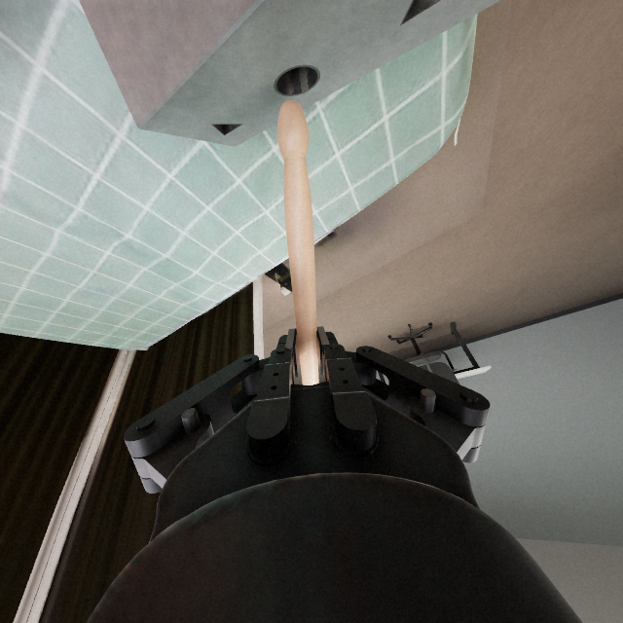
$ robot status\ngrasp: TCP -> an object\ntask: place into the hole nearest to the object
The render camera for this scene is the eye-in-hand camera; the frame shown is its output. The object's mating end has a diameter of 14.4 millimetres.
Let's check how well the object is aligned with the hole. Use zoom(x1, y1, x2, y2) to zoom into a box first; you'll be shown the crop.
zoom(160, 20, 390, 250)
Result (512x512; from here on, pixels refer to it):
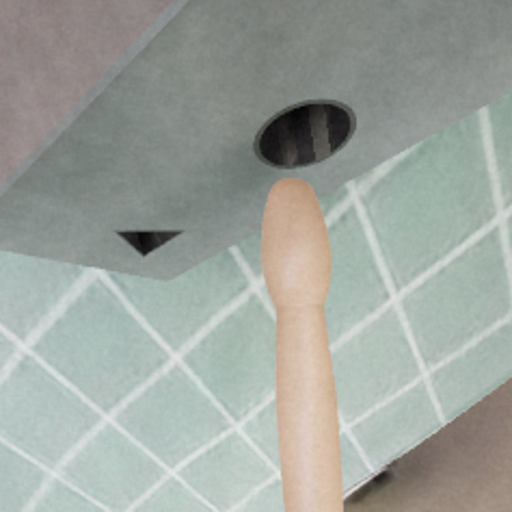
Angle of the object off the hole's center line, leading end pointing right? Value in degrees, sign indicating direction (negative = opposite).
8
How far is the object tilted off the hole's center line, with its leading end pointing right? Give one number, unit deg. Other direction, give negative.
8
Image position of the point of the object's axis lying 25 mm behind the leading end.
(302, 345)
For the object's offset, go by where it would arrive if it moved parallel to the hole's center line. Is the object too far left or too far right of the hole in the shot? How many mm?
Left, 4 mm
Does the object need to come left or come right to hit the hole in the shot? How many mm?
Right, 4 mm
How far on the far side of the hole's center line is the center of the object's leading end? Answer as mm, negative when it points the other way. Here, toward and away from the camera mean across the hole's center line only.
-3
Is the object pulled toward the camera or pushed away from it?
pulled
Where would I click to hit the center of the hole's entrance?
(304, 137)
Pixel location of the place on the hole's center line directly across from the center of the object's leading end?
(312, 184)
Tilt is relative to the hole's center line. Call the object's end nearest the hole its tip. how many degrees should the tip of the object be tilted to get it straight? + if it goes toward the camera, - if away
-6°
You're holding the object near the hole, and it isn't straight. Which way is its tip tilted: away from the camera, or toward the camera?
toward
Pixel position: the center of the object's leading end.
(290, 182)
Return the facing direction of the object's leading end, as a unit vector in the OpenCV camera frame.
[-0.04, -0.84, -0.55]
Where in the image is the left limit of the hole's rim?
(259, 150)
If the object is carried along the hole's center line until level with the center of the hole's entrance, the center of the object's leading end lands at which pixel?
(282, 134)
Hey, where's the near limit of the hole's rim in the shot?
(301, 106)
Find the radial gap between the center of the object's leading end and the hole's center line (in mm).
5
